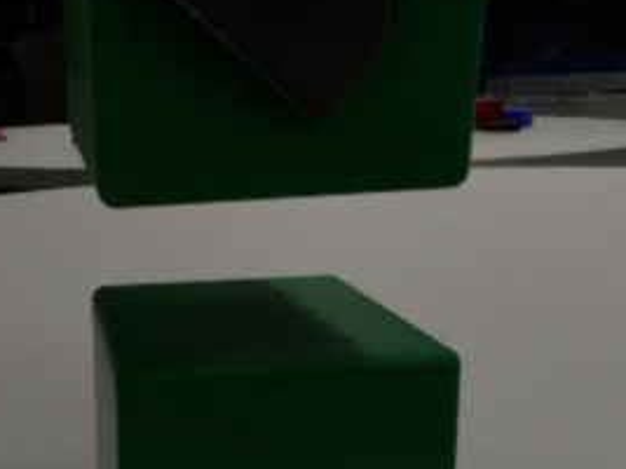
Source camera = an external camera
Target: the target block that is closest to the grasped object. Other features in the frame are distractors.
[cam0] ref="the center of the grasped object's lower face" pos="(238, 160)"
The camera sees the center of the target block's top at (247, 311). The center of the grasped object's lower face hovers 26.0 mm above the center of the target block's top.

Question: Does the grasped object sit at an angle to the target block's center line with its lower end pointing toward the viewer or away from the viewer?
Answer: away
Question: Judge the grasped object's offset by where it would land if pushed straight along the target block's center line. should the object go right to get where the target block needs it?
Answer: yes
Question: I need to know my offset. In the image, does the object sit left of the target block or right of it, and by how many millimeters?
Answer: Left of it, 1.4 mm
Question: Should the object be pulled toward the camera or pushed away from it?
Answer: pushed
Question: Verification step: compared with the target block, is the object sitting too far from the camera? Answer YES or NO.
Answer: NO
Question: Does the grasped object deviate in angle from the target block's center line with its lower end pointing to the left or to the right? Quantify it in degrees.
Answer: 1 degree left
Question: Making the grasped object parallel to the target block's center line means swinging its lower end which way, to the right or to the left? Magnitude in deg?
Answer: 1 degree right
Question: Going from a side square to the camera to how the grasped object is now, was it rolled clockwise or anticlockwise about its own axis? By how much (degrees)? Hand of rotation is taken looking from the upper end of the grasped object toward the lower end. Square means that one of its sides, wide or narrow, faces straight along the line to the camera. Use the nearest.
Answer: 16 degrees anticlockwise
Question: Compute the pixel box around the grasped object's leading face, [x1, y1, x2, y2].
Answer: [70, 123, 472, 214]
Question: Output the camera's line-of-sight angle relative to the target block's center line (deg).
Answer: 74
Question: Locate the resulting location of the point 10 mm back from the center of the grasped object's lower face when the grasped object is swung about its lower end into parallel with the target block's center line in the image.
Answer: (237, 95)
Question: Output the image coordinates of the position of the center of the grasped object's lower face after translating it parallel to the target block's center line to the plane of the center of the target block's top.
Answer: (239, 319)
